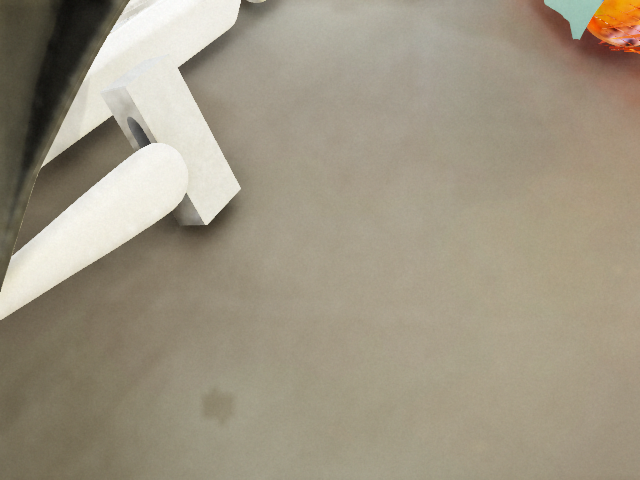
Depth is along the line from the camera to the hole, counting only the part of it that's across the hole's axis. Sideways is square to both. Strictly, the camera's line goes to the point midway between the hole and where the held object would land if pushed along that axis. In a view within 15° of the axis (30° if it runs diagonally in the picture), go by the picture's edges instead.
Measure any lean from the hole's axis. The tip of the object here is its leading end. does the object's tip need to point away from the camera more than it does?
no
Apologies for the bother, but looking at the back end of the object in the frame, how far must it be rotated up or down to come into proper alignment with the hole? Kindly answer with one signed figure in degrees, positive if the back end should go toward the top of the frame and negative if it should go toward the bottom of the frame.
-5°
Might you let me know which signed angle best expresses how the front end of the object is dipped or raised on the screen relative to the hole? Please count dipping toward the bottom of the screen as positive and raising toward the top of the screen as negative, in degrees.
+5°
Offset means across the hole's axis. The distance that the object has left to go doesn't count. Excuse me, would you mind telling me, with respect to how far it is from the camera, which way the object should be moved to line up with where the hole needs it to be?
Farther from the camera
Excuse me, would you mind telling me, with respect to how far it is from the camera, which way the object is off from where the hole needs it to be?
Too near the camera
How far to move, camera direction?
10 mm away from the camera.
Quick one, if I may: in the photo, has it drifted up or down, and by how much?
Down, 11 mm
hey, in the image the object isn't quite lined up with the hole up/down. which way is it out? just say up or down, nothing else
down
